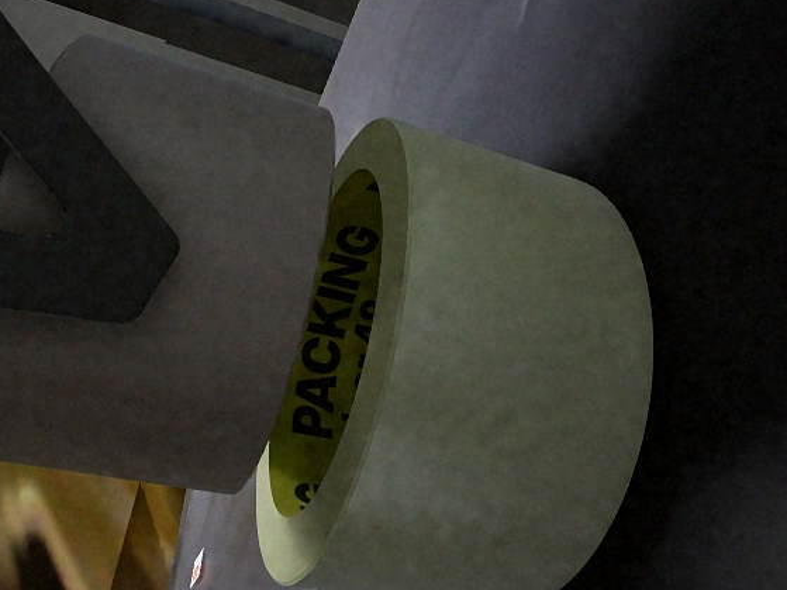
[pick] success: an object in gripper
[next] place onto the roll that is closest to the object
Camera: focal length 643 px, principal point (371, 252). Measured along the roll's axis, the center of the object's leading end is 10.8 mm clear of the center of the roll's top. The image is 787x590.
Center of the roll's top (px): (316, 334)
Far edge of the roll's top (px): (279, 322)
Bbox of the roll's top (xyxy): [255, 115, 410, 584]
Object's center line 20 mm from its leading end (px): (184, 273)
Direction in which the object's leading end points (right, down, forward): [0.93, 0.24, 0.27]
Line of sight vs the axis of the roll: 77°
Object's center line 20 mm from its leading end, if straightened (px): (184, 273)
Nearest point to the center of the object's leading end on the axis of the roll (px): (269, 323)
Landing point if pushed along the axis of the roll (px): (321, 305)
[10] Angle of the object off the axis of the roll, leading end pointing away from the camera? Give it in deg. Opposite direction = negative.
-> -1
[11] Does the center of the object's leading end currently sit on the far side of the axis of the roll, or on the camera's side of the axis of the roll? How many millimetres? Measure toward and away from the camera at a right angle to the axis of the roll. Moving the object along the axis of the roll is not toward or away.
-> Far side, 2.0 mm
